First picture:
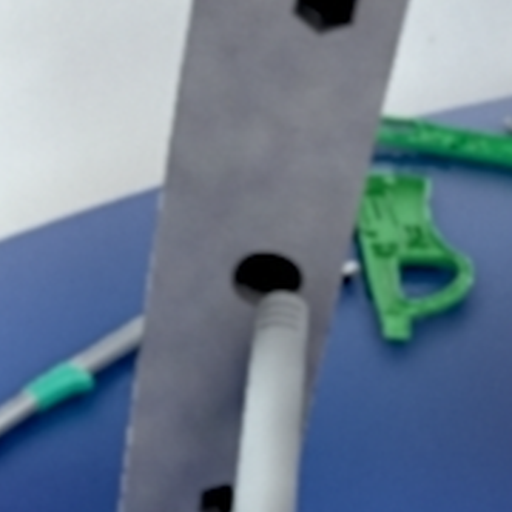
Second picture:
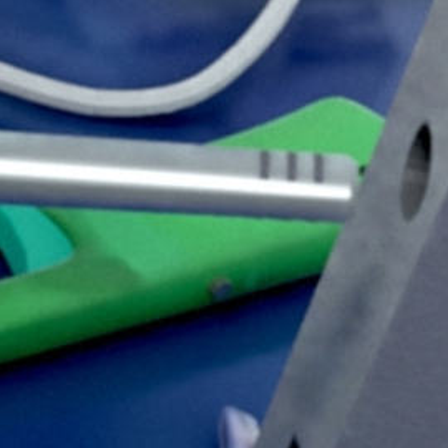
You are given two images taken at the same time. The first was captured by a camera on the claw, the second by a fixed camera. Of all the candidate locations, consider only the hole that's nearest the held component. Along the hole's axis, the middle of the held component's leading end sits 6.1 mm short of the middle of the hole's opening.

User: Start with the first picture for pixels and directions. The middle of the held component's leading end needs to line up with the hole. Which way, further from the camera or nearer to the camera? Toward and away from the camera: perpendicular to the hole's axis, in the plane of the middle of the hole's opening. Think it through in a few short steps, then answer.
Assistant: The first picture: leading end at [283, 305], hole at [267, 278]
The second picture: leading end at [356, 191], hole at [416, 172]
Let g be the gap along the axis, d the offset away from the first picture's camera, and s the offset to the right in the first picture
s ≈ 3.1 mm
In the first picture it looks 4.0 mm out along the axis: 0.43 g + 0.9 d - 0.02 s = 4.0
In the second picture it looks 5.6 mm out along the axis: 0.97 g + 0.13 d - 0.19 s = 5.6
Solving: g = 6.2 mm, d = 1.6 mm
Answer: Nearer
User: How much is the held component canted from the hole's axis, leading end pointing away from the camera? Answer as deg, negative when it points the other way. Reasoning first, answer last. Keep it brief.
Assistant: If it were straight, the held component would be seen about 26° from end-on
It's seen about 36° from end-on
Its tail end leans 36 - 26 = 10° further from the camera, so its leading end points nearer to the camera
Answer: -10
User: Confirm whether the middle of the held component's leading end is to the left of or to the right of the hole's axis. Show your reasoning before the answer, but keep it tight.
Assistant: Leading end at [283, 305], hole at [267, 278]
Gap along the axis ≈ 6.1 mm
Pushed straight in, it lands at [285, 289]
Its miss has a component of 19.0 px to the right
Scale that way ≈ 6.08 px/mm
Offset = 19.0 / 6.08 = 3.1 mm
Answer: Right
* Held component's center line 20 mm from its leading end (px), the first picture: [280, 383]
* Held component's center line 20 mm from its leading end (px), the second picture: [150, 182]
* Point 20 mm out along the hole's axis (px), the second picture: [224, 133]
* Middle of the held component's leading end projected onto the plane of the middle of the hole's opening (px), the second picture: [414, 202]
